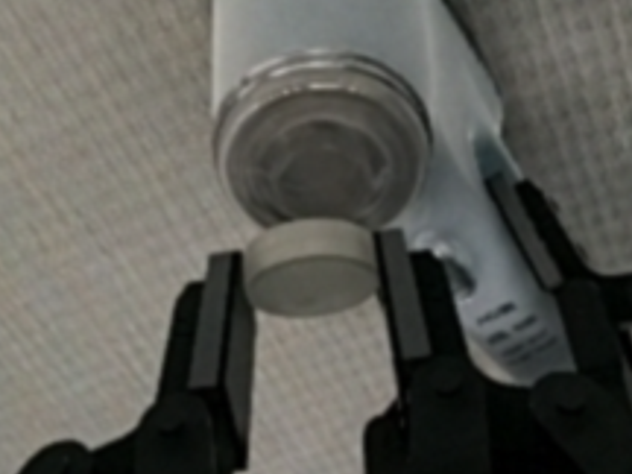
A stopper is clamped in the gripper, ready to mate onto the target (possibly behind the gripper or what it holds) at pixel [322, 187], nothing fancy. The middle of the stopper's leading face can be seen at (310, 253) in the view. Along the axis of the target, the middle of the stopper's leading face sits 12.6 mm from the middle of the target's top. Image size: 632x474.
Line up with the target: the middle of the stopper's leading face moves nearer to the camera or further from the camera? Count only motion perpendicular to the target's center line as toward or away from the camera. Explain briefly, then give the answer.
Leading end at (310, 253), target at (322, 187)
Gap along the axis ≈ 12.6 mm
Pushed straight on, it lands at (311, 215)
Its miss has a component of 28.7 px further from the camera
Scale that way ≈ 3.33 px/mm
Offset = 28.7 / 3.33 = 8.6 mm
Answer: Nearer
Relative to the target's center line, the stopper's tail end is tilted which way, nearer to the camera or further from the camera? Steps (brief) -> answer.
If it were straight, the stopper would be seen about 43° from end-on
It's seen about 63° from end-on
Its tail end leans 63 - 43 = 20° further from the camera, so its leading end points nearer to the camera
Answer: Further
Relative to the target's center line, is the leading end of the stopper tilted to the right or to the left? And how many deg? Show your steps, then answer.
Leading end at (310, 253)
10 mm back along its center line: (314, 296)
If it were straight, that would be at (309, 287)
The difference has a component of 4.7 px to the right
At about 4.66 px/mm, that's 4.7 / 4.66 = 1.0 mm
Its tail end leans asin(1.0 / 10) = 6° that way, so its leading end points to the left
Answer: 6° left
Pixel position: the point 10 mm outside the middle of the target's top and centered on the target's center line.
(322, 216)
